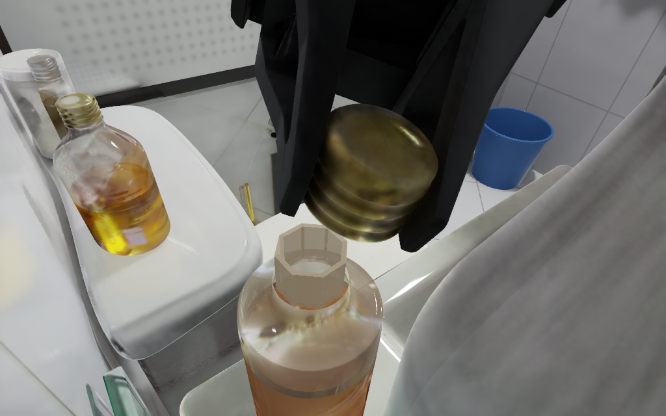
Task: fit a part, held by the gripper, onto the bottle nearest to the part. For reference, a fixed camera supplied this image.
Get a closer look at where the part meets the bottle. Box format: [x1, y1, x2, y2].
[160, 70, 480, 390]
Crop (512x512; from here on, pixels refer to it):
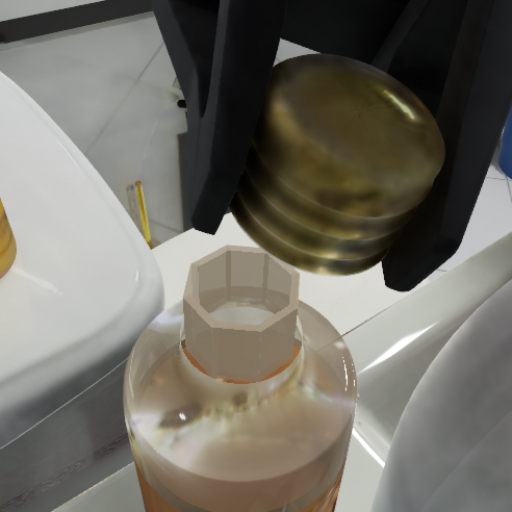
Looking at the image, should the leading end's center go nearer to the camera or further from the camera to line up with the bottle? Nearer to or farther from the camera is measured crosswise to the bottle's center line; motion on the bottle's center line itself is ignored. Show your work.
Leading end at (312, 203), bottle at (243, 285)
Gap along the axis ≈ 21.8 mm
Pushed straight on, it lands at (300, 301)
Its miss has a component of 12.2 px nearer to the camera
Scale that way ≈ 4.34 px/mm
Offset = 12.2 / 4.34 = 2.8 mm
So: further
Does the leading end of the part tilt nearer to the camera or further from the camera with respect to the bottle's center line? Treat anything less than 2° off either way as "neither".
further
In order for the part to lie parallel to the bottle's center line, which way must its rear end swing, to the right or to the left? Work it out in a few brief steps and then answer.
Leading end at (312, 203)
10 mm back along its center line: (337, 154)
If it were straight, that would be at (318, 146)
The difference has a component of 19.0 px to the right
At about 7.34 px/mm, that's 19.0 / 7.34 = 2.6 mm
Its rear end leans asin(2.6 / 10) = 15° that way, so its leading end points to the left
So: left
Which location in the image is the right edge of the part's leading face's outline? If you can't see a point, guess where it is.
(393, 225)
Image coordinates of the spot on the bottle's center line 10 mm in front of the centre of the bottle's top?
(244, 243)
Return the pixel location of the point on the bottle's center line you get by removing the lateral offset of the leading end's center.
(246, 186)
